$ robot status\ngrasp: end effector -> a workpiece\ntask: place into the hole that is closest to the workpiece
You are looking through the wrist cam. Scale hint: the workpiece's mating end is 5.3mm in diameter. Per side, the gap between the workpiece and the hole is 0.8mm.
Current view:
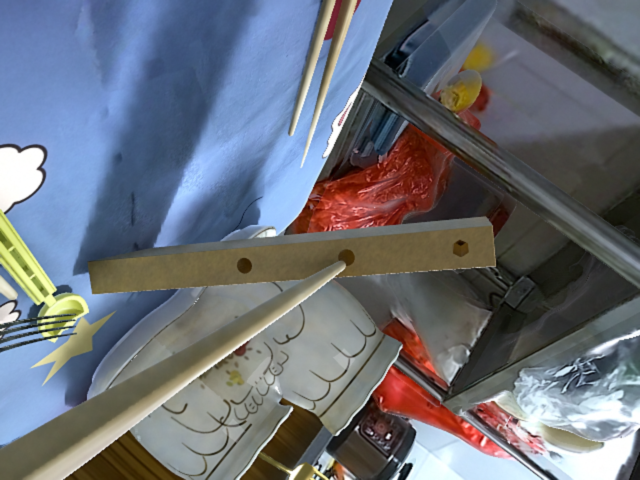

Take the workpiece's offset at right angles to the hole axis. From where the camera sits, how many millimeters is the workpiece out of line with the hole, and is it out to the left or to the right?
1.7 mm, to the left
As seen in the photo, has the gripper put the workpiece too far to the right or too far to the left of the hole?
It has put it too far to the left.
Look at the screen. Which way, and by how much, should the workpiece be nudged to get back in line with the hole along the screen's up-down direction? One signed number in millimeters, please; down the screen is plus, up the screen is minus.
-3.0 mm
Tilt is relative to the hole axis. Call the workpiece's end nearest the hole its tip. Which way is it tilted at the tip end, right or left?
right
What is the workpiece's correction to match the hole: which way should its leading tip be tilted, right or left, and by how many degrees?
Left, 3.0 degrees
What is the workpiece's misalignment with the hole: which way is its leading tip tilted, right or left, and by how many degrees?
Right, 3.0 degrees
